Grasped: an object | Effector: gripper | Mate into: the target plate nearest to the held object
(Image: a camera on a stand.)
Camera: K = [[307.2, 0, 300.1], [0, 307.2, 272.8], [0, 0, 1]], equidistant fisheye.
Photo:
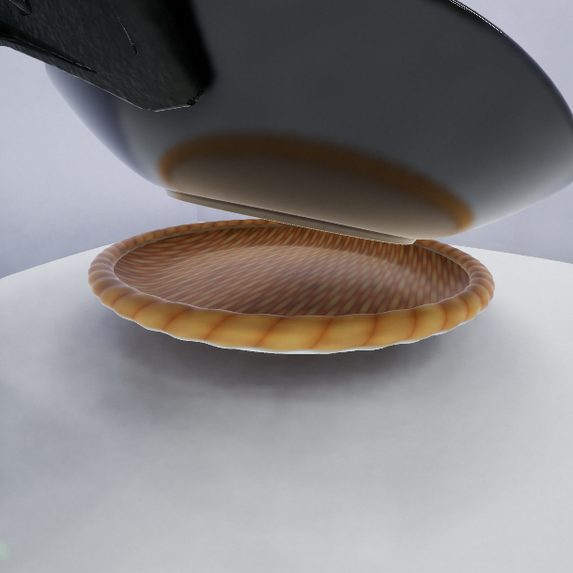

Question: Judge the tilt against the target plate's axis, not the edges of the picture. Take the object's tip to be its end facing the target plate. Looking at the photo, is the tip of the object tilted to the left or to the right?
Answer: To the left.

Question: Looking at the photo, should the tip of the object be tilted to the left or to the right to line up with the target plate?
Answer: To the right.

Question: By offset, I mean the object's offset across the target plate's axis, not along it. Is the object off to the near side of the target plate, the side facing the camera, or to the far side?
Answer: near

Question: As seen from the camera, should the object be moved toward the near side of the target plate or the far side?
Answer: far

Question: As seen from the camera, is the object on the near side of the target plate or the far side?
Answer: near

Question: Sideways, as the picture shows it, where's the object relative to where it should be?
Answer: Too far left

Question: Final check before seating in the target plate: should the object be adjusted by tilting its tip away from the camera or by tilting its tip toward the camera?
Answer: It should be adjusted by tilting its tip 2.8° away from the camera.

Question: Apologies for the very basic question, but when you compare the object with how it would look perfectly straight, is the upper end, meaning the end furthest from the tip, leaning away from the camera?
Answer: Yes
